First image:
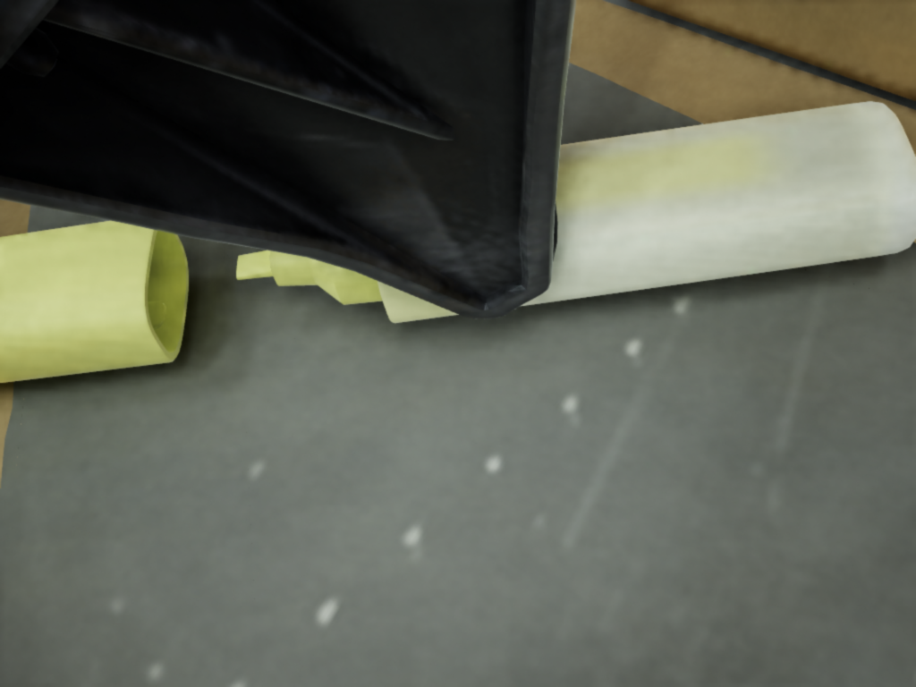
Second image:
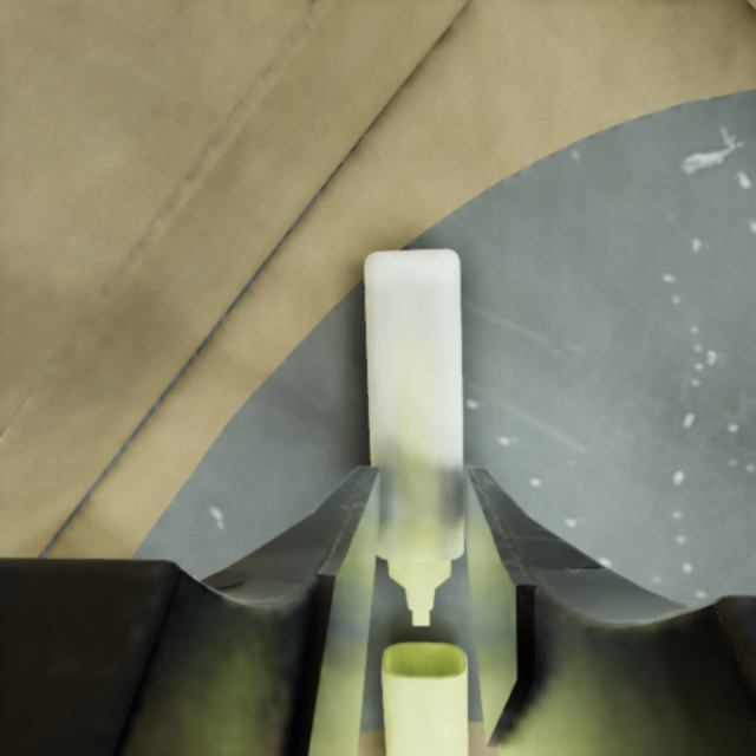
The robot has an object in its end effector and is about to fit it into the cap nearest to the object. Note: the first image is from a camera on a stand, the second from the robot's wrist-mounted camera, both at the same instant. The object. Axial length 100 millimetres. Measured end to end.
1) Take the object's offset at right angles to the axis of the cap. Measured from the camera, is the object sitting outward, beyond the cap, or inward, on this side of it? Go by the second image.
Inward
